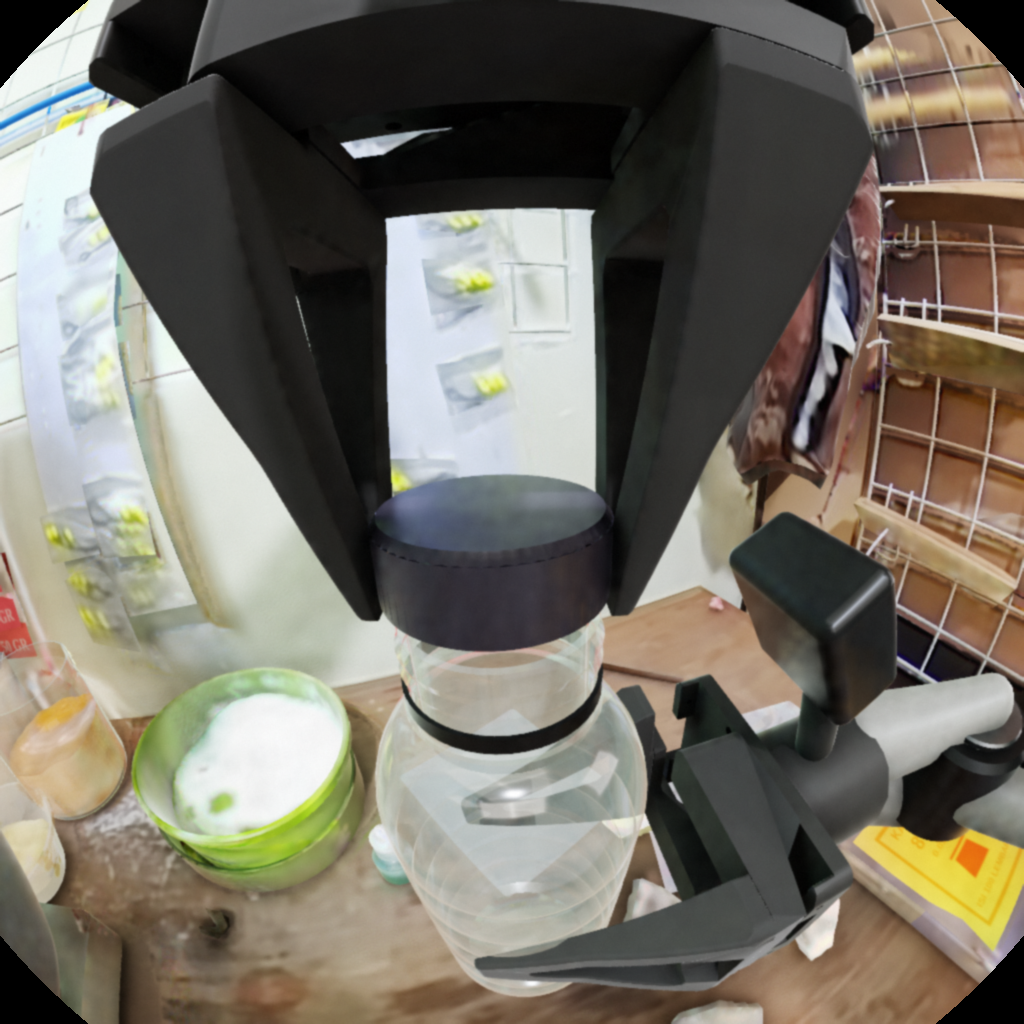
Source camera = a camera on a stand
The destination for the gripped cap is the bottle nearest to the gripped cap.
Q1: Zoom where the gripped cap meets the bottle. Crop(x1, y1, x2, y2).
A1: crop(320, 390, 750, 820)
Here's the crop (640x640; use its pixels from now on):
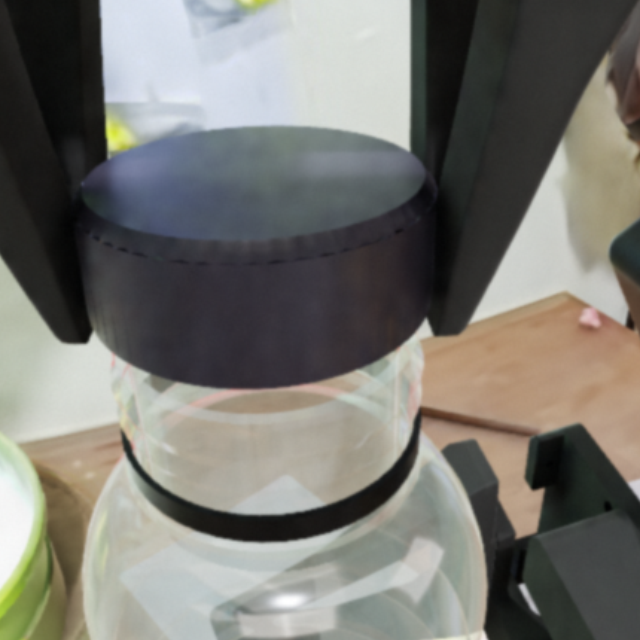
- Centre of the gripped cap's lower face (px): [259, 287]
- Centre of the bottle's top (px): [263, 325]
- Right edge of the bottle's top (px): [415, 312]
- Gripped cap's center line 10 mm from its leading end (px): [254, 204]
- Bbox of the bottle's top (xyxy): [113, 258, 418, 423]
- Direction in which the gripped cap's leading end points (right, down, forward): [0.03, 0.94, 0.33]
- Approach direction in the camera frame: [0.04, 0.94, 0.34]

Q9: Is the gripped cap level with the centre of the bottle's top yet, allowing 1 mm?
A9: No
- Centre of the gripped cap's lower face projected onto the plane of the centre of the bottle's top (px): [262, 333]
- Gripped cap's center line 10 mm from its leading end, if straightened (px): [253, 204]

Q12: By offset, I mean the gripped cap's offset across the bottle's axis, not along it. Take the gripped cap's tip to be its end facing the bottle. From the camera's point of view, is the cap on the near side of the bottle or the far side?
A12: The near side.
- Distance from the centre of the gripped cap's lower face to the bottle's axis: 2 mm
